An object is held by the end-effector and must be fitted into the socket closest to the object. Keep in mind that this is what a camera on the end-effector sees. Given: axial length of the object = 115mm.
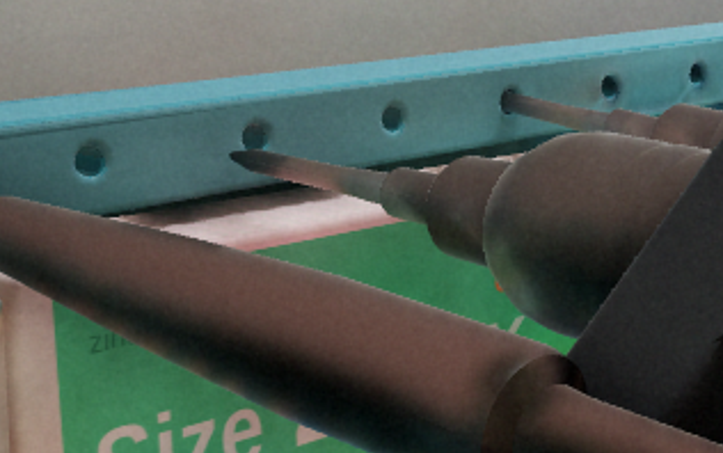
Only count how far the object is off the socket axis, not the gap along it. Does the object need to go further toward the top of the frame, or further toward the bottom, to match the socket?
Further toward the top

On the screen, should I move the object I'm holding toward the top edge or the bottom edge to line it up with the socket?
top

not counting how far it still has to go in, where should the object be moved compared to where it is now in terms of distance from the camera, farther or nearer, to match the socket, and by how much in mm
farther, 3 mm
